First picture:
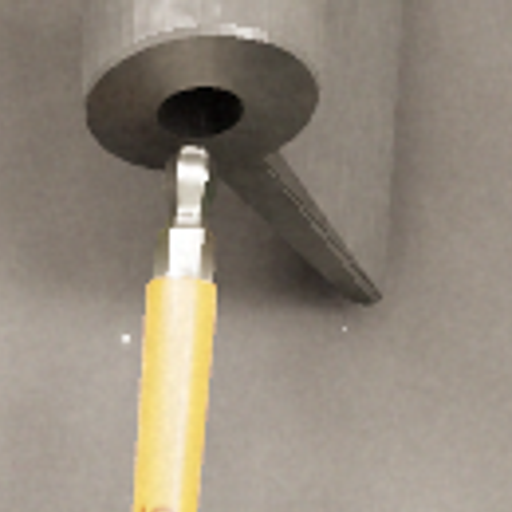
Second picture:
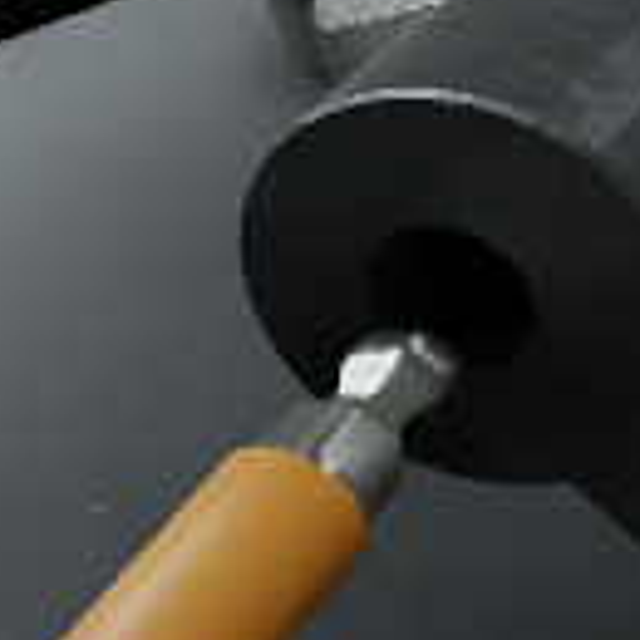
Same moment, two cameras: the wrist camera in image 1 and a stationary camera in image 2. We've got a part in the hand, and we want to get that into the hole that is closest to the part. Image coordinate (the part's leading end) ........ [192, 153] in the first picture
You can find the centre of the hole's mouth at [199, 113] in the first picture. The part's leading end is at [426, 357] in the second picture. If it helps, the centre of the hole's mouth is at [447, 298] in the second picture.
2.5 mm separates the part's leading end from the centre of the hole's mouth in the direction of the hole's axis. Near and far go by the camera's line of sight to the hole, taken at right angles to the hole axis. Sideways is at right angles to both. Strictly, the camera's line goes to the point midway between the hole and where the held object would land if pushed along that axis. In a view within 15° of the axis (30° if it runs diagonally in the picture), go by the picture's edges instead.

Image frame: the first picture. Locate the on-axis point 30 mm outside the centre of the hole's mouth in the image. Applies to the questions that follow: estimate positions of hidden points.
[196, 435]
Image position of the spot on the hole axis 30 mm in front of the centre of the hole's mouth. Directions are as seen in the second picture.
[105, 630]
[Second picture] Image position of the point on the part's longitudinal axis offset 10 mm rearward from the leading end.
[318, 480]
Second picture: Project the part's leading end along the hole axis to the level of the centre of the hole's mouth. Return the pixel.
[451, 332]
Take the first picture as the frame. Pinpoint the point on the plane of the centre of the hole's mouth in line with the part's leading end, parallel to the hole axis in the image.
[192, 125]
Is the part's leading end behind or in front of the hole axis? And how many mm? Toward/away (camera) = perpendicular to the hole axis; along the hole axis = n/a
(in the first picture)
2.0 mm behind
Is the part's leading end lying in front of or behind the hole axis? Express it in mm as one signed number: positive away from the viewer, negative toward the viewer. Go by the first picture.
2.0
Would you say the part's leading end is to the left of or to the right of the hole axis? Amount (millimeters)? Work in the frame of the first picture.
0.7 mm left
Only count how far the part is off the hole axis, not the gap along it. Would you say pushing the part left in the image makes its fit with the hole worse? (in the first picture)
Yes
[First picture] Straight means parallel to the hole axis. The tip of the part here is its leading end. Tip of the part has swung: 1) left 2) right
2
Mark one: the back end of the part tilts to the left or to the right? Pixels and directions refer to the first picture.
left
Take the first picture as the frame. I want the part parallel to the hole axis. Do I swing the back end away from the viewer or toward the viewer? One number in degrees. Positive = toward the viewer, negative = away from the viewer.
7
